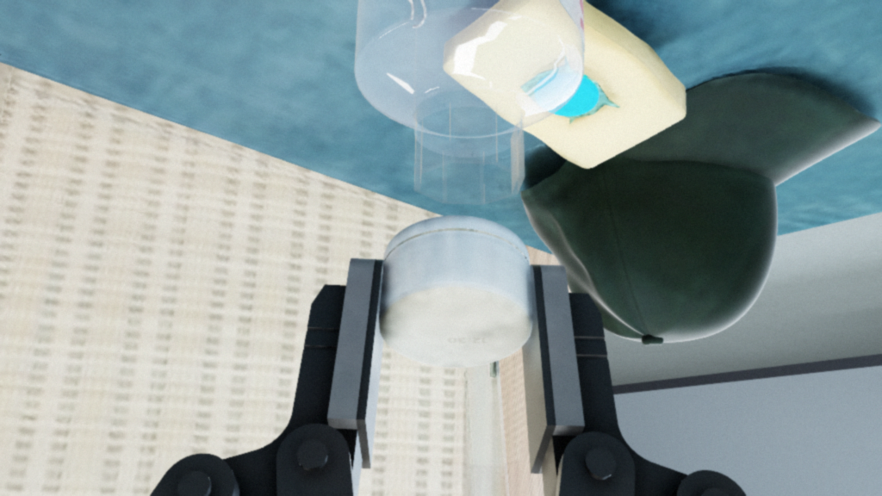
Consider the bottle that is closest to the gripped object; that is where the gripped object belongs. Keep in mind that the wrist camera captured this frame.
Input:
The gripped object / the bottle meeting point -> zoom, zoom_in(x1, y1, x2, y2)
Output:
zoom_in(270, 50, 600, 380)
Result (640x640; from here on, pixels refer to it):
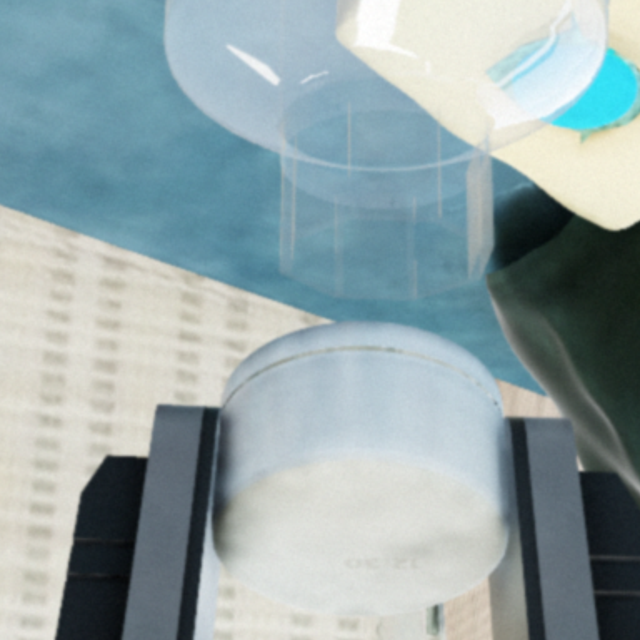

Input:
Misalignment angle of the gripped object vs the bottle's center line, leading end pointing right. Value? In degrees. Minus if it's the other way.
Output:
0

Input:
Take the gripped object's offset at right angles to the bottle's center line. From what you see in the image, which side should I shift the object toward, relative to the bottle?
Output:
The right

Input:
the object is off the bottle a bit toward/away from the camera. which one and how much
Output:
toward, 3 mm

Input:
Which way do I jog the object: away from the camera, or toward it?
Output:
away

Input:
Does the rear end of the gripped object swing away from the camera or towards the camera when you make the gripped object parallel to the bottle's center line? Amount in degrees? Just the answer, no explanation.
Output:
19° away

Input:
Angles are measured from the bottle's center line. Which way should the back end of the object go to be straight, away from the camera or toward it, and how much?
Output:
Away from the camera, 19 degrees.

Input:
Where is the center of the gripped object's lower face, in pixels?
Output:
(361, 411)

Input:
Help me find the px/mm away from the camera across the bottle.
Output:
3.4

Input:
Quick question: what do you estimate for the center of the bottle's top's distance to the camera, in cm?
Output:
16.7 cm

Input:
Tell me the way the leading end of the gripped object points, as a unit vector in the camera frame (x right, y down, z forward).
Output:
[0.02, -0.79, 0.62]

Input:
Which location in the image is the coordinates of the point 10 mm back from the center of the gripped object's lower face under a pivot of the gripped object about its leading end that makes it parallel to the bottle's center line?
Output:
(360, 498)

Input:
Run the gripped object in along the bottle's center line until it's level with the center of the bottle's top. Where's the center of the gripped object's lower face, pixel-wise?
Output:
(361, 248)
